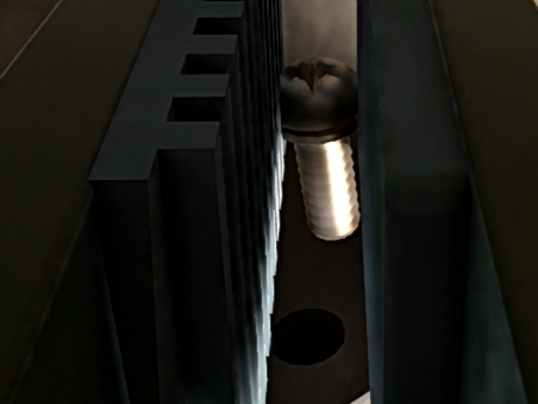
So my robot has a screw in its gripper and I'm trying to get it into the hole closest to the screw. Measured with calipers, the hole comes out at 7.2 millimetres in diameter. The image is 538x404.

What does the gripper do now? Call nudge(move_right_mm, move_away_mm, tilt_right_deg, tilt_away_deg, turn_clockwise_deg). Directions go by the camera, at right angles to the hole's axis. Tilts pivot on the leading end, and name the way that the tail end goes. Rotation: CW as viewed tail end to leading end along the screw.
nudge(-4.0, -0.2, 1, 4, 0)
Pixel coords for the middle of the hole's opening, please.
(307, 335)
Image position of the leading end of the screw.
(334, 223)
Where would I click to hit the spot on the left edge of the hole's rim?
(269, 342)
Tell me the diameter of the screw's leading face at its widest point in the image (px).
53 px
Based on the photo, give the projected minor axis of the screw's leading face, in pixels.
36 px
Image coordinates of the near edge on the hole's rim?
(311, 364)
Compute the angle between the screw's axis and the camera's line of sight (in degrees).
47°
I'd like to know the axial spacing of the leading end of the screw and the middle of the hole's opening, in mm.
12.8 mm
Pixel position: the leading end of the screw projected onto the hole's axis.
(289, 232)
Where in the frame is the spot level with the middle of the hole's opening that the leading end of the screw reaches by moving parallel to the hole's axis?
(348, 326)
